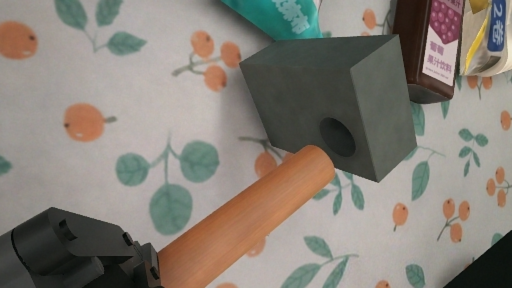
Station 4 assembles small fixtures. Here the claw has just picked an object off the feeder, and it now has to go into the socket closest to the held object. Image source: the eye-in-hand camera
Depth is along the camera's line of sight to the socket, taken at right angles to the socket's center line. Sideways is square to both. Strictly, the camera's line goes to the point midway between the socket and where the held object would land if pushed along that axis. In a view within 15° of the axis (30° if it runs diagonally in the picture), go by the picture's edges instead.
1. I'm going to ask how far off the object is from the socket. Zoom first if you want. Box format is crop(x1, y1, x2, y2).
crop(210, 70, 420, 280)
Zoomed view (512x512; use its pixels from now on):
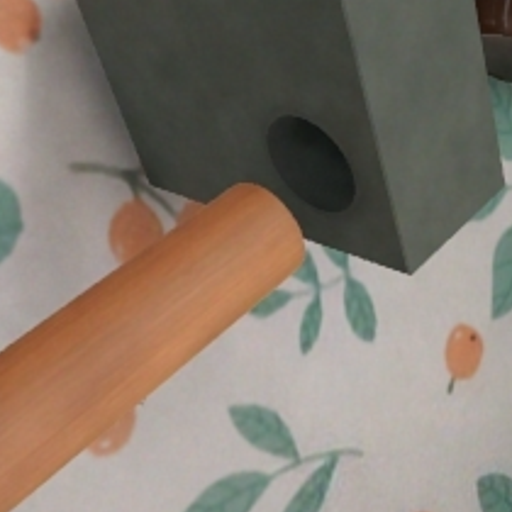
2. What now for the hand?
Shift the object 5 mm toward the top of the picture and 9 mm toward the viewer. Then guide it straight in.
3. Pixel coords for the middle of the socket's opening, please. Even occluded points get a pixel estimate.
[309, 164]
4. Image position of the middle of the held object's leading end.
[267, 225]
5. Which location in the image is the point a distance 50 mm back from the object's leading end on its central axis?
[116, 342]
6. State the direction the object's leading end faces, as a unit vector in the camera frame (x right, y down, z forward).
[0.76, -0.50, 0.42]
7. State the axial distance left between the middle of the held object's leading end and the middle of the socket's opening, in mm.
15 mm
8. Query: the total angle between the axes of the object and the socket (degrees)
3°
